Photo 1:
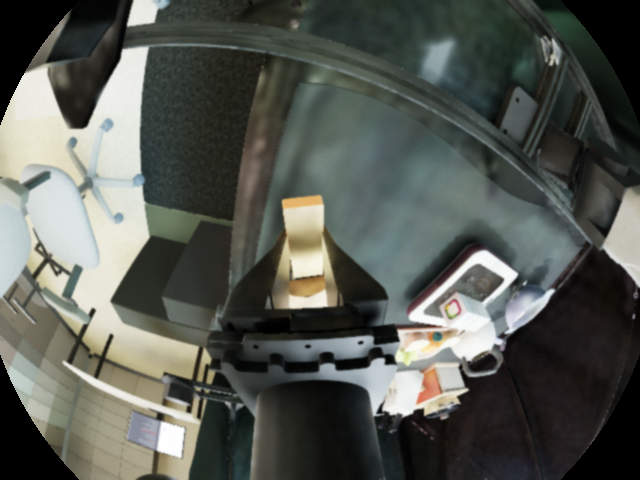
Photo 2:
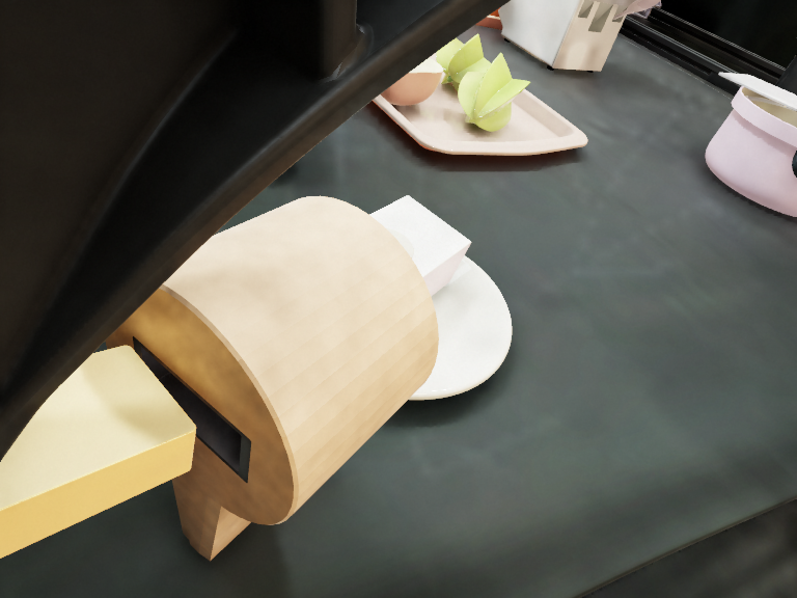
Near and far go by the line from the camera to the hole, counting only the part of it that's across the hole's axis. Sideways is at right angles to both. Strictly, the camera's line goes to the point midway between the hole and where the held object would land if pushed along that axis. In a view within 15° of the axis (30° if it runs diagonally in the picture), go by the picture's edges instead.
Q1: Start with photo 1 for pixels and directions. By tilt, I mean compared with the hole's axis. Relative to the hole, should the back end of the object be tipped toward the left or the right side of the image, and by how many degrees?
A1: Toward the left side, 8 degrees
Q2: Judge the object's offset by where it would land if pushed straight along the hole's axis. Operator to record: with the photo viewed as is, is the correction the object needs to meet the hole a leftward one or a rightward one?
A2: Leftward
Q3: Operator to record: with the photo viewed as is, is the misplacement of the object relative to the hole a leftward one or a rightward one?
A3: Rightward
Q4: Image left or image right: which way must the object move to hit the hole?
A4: Image left
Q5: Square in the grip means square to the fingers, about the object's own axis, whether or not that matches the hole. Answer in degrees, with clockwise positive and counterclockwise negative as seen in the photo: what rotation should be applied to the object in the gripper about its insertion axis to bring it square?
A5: +6°
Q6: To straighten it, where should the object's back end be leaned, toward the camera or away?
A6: It should be leaned away from the camera.
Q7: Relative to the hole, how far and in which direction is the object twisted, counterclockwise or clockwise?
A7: It's twisted 5° counterclockwise.
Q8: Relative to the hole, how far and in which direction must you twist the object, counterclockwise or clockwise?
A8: Twist it 5° clockwise.
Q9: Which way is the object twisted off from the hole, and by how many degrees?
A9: Counterclockwise, 5°
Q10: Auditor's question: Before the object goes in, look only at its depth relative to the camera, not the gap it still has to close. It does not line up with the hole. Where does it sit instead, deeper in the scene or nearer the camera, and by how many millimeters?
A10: Nearer the camera, 4.1 mm
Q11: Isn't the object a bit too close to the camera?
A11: Yes
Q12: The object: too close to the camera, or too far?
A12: Too close
